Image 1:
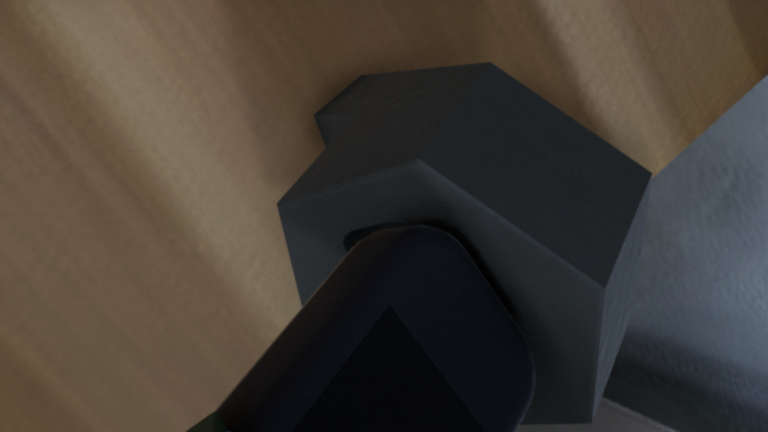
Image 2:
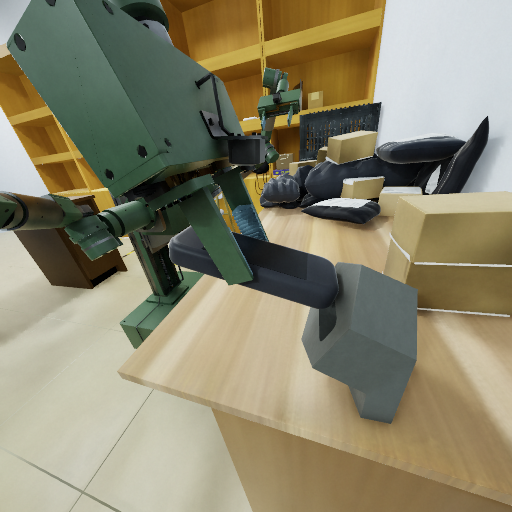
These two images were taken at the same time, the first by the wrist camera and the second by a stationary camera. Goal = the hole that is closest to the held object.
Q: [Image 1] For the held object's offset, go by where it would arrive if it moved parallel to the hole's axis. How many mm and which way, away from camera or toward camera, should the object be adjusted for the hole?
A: 22.8 mm away from the camera.
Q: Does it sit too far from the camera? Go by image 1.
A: No.
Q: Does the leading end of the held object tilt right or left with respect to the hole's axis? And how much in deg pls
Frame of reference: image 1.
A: right, 4.3°
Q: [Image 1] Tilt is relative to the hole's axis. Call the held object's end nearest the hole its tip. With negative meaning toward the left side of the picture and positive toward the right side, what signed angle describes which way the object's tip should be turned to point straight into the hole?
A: -4.3°
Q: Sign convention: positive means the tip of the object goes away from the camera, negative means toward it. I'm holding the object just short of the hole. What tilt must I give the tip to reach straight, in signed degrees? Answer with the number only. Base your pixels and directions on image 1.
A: 7.9
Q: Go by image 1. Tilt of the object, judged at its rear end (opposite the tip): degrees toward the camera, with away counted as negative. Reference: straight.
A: -7.9°
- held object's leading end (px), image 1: [470, 290]
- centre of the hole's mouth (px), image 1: [432, 314]
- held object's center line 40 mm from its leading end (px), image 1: [388, 407]
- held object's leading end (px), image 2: [334, 284]
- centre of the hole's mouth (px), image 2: [326, 307]
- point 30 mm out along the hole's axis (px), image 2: [297, 294]
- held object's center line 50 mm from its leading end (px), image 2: [283, 269]
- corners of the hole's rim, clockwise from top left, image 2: [332, 277], [337, 324], [319, 344], [318, 296]
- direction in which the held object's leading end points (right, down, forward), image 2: [0.95, 0.28, -0.11]
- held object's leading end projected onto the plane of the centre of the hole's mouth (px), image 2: [337, 286]
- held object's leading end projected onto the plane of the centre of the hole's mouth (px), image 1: [475, 280]
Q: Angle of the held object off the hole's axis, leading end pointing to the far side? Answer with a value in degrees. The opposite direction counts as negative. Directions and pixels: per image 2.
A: -3.9
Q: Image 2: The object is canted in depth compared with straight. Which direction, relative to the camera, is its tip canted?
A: Toward the camera
